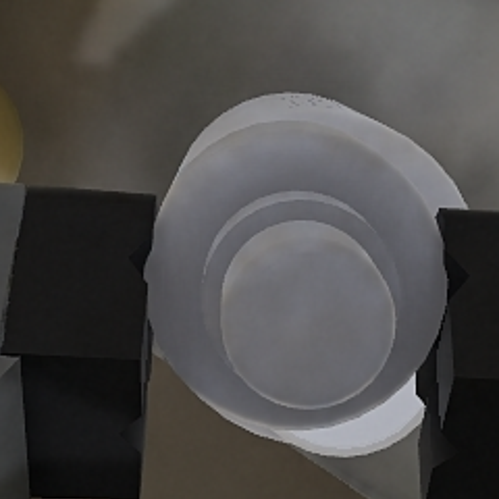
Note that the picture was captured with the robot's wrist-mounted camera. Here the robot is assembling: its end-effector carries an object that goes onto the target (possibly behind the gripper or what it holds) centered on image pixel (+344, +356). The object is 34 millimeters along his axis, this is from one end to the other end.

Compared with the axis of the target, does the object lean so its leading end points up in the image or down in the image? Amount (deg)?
0°

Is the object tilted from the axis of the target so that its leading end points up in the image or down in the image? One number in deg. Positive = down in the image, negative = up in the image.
0

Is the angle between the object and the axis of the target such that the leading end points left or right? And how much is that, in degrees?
0°
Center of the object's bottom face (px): (288, 256)
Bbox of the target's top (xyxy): [244, 257, 443, 454]
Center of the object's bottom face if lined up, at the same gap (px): (346, 362)

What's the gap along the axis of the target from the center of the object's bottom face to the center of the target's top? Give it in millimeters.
Unclear when looking along the axis: probably 0 to 12 mm. A look from the side would settle it.
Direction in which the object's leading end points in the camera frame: [0.01, -0.07, 1.00]
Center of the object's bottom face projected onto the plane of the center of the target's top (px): (287, 252)
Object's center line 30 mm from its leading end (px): (306, 315)

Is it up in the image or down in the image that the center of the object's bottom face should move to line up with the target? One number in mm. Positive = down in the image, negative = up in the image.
8.5

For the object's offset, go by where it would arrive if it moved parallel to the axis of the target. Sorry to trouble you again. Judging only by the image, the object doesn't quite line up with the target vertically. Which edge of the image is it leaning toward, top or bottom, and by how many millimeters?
Top, 8.5 mm
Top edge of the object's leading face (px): (289, 119)

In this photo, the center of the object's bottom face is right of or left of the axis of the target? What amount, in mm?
Left, 4.7 mm
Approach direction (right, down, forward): [0.01, -0.06, 1.00]
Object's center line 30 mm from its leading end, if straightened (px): (304, 313)
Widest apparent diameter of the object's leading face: 275 px
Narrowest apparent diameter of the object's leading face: 270 px
